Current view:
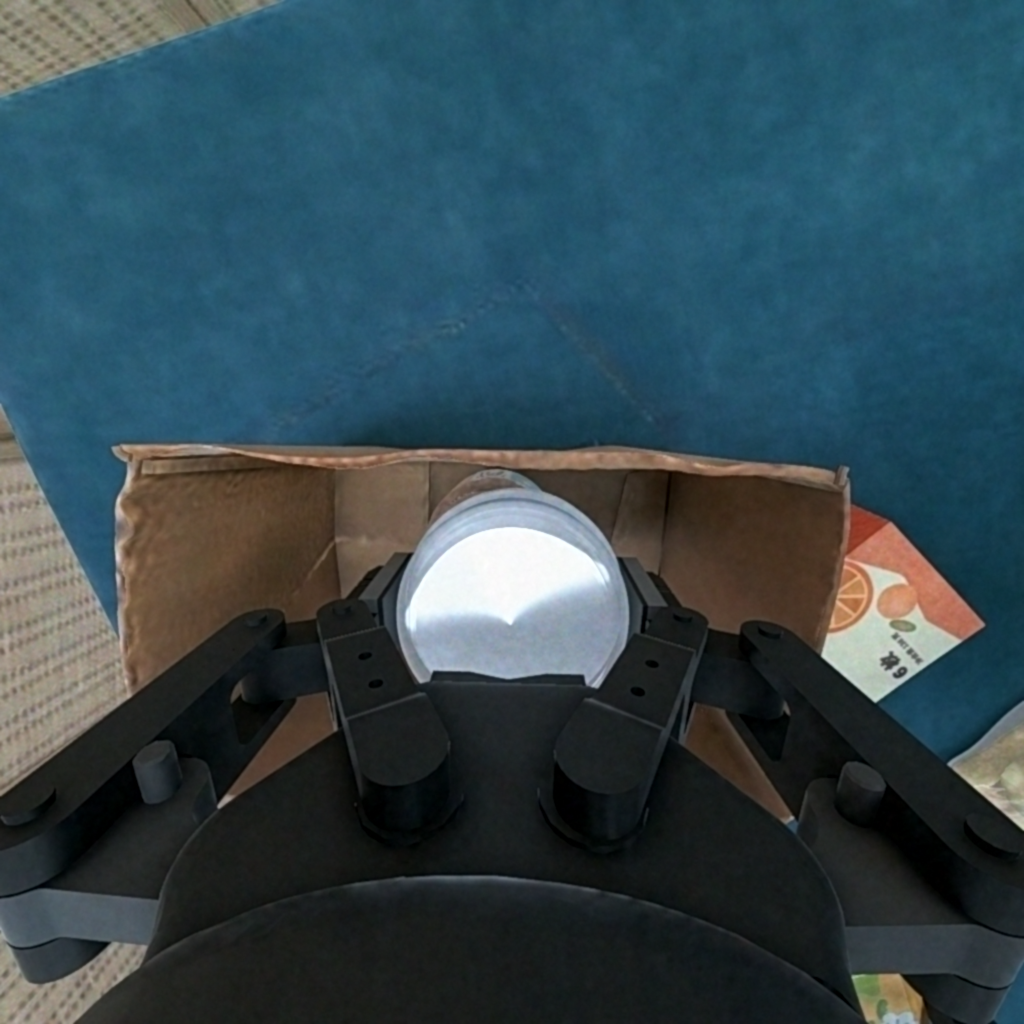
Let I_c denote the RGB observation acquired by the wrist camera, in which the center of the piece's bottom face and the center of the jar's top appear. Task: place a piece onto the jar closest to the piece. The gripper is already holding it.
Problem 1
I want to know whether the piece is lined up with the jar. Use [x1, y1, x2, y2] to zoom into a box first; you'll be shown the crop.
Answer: [310, 370, 680, 740]
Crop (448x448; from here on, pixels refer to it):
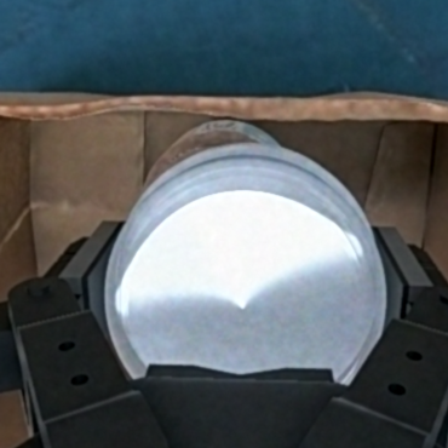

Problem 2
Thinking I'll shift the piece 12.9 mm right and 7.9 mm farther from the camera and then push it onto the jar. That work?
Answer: No. That move goes the wrong way. Tilt the piece's tail end 6.5 deg farther from the camera, pivoting on its leading end. Shift the piece 12.9 mm left and 7.9 mm farther from the camera. Then slide it straight on.
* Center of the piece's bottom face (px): (247, 263)
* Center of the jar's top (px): (217, 221)
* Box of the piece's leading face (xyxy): [128, 142, 369, 378]
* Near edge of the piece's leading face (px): (271, 144)
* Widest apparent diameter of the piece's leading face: 241 px
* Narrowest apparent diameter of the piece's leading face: 234 px
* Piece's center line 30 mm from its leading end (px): (244, 297)
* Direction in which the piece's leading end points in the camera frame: [0.03, -0.09, 0.99]
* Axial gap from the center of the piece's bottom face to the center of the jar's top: 57.4 mm
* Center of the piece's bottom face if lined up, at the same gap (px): (200, 280)
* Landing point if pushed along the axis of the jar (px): (252, 209)
